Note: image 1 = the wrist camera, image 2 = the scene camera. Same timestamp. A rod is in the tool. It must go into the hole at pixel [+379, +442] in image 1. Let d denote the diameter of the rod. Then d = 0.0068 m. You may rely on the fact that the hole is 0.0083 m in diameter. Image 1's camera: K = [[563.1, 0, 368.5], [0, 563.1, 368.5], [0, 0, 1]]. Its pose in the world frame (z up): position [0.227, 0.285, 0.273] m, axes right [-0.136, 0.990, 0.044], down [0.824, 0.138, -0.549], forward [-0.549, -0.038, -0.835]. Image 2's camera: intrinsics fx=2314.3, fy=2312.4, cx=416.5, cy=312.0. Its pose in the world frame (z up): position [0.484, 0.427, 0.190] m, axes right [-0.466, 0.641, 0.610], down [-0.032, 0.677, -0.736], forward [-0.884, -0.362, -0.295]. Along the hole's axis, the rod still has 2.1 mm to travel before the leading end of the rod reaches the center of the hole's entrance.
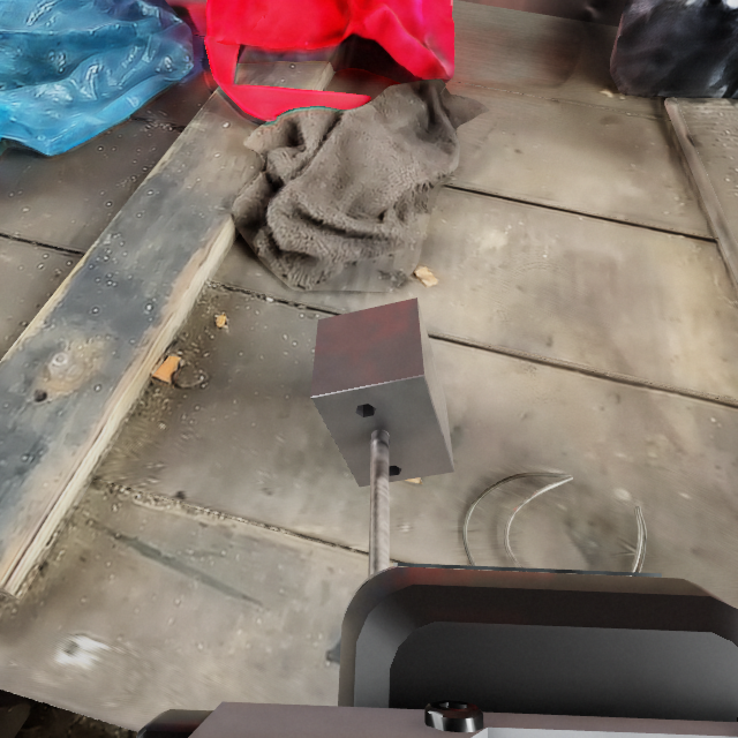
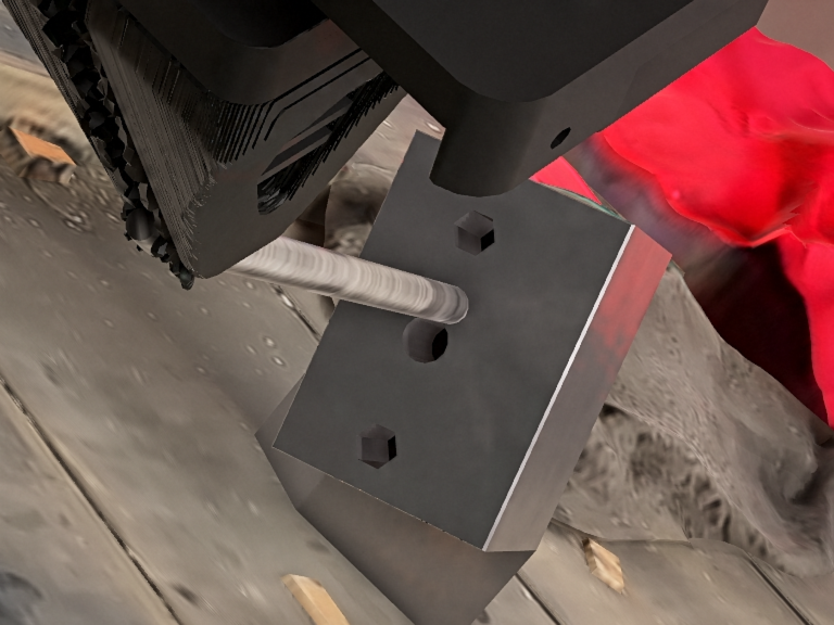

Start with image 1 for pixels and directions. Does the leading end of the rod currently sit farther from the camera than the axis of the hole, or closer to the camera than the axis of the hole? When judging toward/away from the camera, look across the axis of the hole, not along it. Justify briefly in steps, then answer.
Image 1: leading end at [380, 434], hole at [379, 442]
Image 2: leading end at [449, 304], hole at [425, 339]
Let g be the gap along the axis, d the offset away from image 1's camera, and s the offset to the right in image 1
s ≈ 0.1 mm
In image 1 it looks -3.0 mm out along the axis: 0.79 g + 0.61 d = -3.0
In image 2 it looks -7.0 mm across the axis (down is positive): 0.93 d + 0.36 s = -7.0
Solving: g = 2.0 mm, d = -7.6 mm
Final answer: closer

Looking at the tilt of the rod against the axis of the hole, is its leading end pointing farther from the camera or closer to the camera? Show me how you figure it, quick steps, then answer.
If it were straight, the rod would be seen about 52° from end-on
It's seen about 55° from end-on
Its tail end leans 55 - 52 = 3° farther from the camera, so its leading end points closer to the camera
Final answer: closer

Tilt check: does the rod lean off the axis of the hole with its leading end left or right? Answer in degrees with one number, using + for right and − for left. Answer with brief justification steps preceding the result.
Leading end at [380, 434]
30 mm back along its center line: [379, 504]
If it were straight, that would be at [381, 502]
The difference has a component of 1.9 px left
At about 2.84 px/mm, that's 1.9 / 2.84 = 0.7 mm
Its tail end leans asin(0.7 / 30) = 1° that way, so its leading end points right
Final answer: 1

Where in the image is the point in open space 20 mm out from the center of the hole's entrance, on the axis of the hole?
[380, 485]

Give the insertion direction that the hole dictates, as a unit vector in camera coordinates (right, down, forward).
[0.00, -0.71, 0.70]

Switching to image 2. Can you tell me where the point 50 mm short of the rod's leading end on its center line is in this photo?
[356, 280]

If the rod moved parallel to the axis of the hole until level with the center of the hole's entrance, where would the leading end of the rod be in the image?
[452, 305]

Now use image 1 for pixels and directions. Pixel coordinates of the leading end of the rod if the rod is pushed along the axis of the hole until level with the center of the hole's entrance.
[380, 430]
